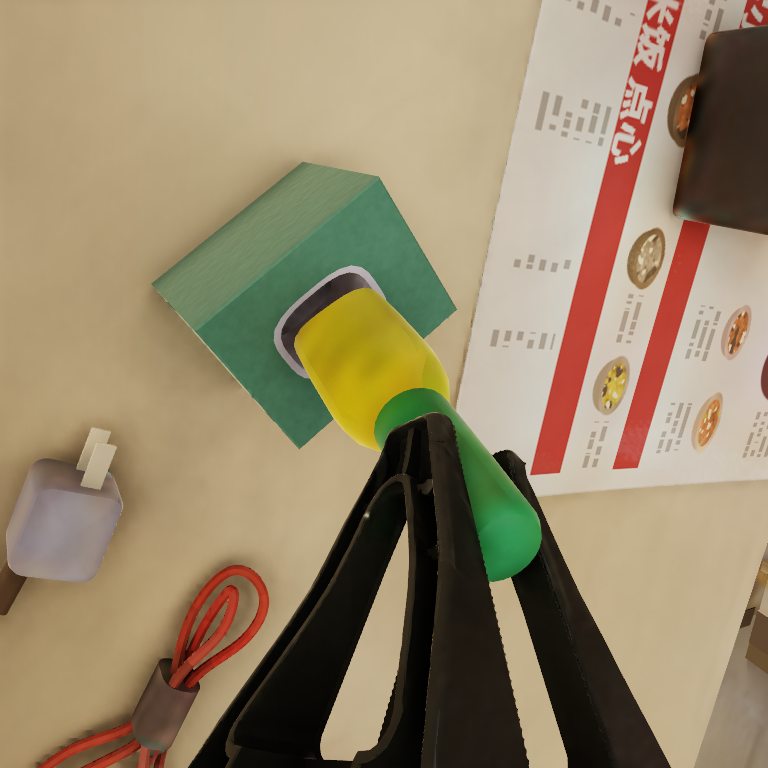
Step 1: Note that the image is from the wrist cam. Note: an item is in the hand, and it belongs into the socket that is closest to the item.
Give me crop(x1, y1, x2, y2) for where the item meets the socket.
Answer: crop(230, 240, 490, 500)
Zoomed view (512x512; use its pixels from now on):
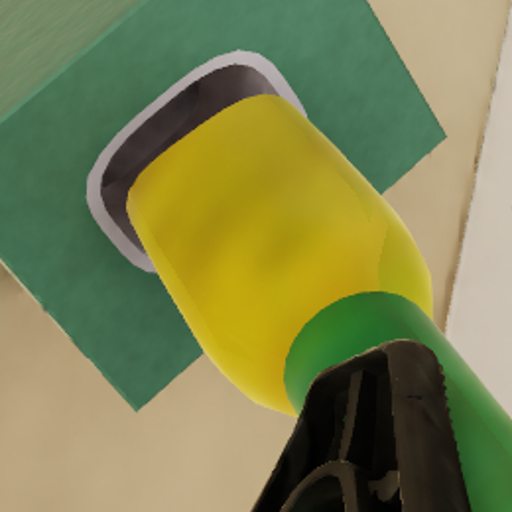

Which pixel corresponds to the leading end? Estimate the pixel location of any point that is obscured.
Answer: (222, 178)

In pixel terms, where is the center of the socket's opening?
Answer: (202, 163)

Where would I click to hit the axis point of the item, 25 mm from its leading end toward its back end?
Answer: (276, 250)

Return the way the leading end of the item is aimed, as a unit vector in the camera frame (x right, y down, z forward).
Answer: [-0.33, -0.44, 0.84]

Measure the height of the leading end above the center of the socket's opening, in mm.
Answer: 8.3

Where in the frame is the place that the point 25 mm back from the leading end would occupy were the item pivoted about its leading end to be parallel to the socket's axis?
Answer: (303, 229)

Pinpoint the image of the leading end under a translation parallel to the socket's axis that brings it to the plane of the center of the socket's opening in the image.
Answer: (199, 163)

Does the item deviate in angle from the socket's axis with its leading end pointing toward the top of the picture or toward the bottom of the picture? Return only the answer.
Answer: up

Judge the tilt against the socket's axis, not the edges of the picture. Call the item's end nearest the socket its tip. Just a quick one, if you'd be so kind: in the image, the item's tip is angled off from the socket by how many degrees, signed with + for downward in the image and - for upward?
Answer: -5.7°

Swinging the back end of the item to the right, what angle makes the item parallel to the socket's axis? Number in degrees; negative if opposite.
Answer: 8.4
